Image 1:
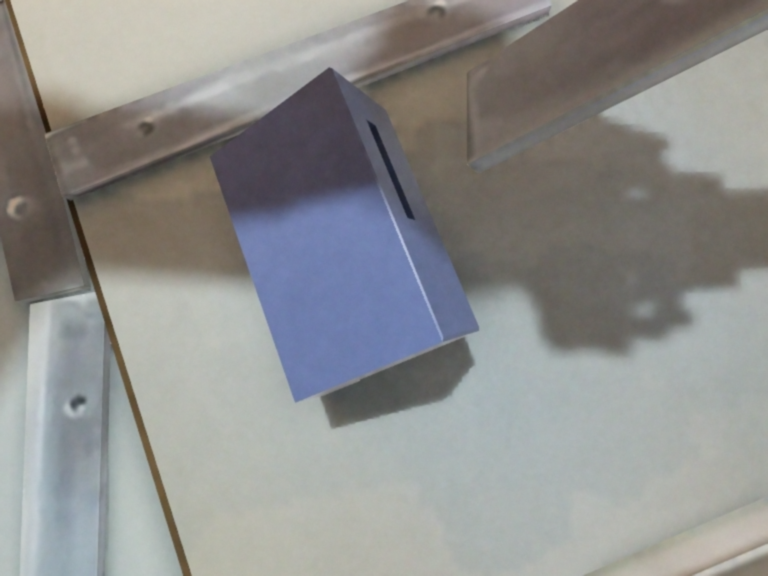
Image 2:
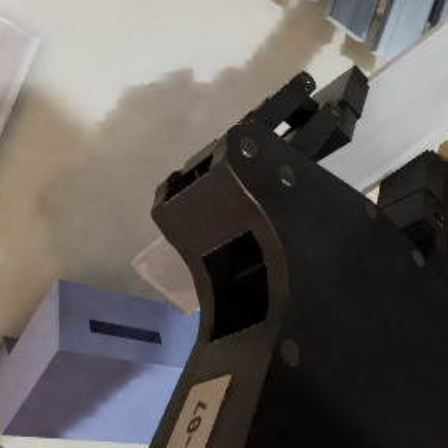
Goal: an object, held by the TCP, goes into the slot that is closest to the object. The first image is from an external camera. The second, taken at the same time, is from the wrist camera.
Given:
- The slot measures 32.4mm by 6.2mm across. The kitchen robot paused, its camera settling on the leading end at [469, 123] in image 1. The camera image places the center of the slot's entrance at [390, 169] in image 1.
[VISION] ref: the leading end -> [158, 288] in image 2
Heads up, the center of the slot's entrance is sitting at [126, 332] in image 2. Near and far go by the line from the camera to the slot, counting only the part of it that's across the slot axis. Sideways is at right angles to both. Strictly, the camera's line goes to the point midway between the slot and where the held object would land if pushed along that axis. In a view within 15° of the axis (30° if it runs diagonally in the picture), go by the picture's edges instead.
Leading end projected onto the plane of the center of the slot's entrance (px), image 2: [127, 332]
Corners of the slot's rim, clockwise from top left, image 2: [89, 319], [159, 332], [162, 344], [90, 331]

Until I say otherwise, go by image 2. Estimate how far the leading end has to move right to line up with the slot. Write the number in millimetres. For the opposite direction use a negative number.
-0.5
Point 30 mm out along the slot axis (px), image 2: [163, 280]

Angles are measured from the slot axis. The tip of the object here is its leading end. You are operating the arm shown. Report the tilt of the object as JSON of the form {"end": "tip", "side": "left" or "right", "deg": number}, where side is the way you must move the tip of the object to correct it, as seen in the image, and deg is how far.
{"end": "tip", "side": "right", "deg": 15}

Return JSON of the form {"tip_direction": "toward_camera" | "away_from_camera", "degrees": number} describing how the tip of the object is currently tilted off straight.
{"tip_direction": "away_from_camera", "degrees": 8}

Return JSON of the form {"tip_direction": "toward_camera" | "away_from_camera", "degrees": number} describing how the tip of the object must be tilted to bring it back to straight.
{"tip_direction": "toward_camera", "degrees": 8}
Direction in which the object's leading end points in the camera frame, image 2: [-0.70, 0.58, 0.41]
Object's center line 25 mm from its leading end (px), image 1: [558, 73]
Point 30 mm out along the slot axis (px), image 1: [484, 113]

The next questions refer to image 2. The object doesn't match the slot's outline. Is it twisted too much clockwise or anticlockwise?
clockwise
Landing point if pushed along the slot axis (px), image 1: [390, 170]
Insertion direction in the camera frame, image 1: [-0.82, 0.40, 0.39]

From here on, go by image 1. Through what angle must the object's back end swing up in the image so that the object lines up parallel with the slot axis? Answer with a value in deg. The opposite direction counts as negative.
+1
